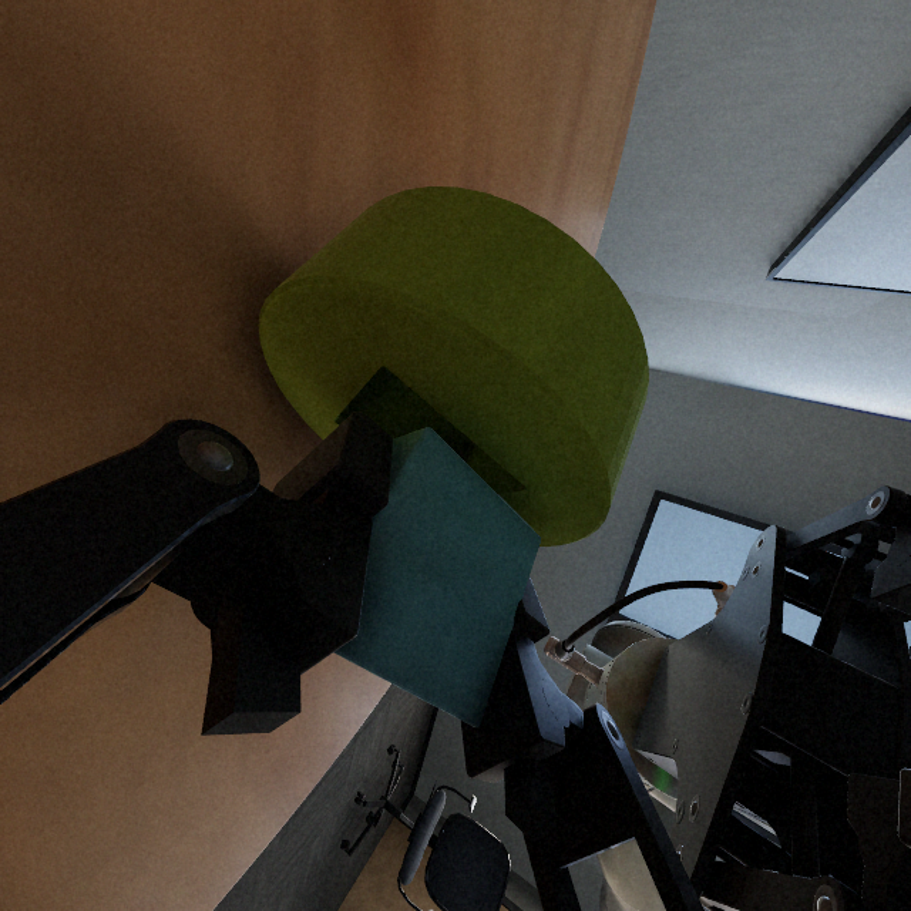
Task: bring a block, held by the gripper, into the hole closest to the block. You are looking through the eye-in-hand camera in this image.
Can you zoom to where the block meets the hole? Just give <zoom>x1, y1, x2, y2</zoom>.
<zoom>220, 330, 670, 780</zoom>
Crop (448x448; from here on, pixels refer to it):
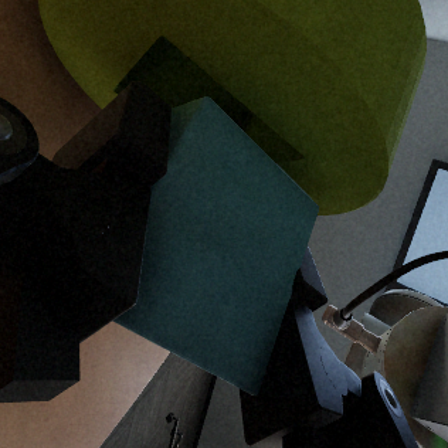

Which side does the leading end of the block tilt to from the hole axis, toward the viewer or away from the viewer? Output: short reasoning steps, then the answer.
If it were straight, the block would be seen about 71° from end-on
It's seen about 65° from end-on
Its rear end leans 71 - 65 = 6° toward the viewer, so its leading end points away from the viewer
Final answer: away

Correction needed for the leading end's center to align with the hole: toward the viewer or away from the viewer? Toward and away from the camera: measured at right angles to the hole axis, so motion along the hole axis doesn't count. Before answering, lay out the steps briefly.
Leading end at (213, 163), hole at (198, 120)
Gap along the axis ≈ 5.1 mm
Pushed straight in, it lands at (226, 142)
Its miss has a component of 4.1 px away from the viewer
Scale that way ≈ 2.07 px/mm
Offset = 4.1 / 2.07 = 2.0 mm
Final answer: toward

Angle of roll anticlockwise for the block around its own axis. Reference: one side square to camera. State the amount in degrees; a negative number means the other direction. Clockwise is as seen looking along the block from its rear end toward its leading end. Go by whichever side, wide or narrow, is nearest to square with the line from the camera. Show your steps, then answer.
Across its leading end, its midline runs from (155, 112) to (261, 206)
Square to the camera, that would run from (143, 126) to (283, 201)
So it's rolled about 30° clockwise
Final answer: -30

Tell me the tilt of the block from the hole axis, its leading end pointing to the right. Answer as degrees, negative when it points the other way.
-2

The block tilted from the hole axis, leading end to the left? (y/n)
yes

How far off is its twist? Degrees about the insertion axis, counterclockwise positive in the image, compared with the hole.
-9

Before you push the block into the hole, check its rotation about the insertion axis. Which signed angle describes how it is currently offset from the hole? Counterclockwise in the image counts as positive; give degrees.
-9°
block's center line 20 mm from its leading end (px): (160, 263)
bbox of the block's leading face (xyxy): [118, 93, 321, 206]
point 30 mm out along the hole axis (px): (101, 268)
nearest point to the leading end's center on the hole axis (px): (184, 141)
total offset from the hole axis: 7.1 mm
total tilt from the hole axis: 6 deg
